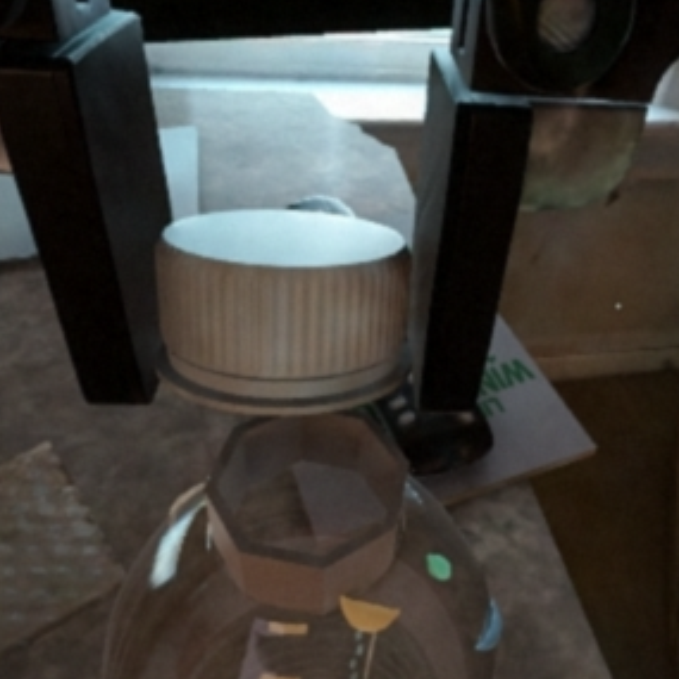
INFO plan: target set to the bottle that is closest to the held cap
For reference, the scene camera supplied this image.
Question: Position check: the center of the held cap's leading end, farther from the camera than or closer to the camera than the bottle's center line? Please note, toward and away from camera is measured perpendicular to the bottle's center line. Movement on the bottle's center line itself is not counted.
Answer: farther
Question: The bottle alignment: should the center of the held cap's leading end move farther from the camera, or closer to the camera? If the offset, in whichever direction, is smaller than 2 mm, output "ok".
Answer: closer
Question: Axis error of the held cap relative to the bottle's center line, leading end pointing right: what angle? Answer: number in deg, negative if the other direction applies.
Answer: -0.8
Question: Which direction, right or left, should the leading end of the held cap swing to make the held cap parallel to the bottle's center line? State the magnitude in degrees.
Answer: 0.8 degrees right
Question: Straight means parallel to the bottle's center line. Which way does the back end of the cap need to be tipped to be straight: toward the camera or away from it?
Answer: The back end needs to be tipped toward the camera.
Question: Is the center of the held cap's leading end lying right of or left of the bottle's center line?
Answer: left
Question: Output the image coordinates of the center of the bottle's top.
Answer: [310, 475]
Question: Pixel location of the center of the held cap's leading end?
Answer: [289, 357]
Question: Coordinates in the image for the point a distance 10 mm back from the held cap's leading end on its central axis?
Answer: [288, 280]
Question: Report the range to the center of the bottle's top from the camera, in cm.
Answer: 8.2 cm
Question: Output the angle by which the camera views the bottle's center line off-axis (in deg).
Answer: 34.7
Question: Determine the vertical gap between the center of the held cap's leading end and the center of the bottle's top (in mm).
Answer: 8.2
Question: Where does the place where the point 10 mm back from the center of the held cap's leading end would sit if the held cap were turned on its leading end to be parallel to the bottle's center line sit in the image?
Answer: [287, 296]
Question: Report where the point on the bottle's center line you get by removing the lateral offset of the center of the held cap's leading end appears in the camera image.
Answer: [311, 433]
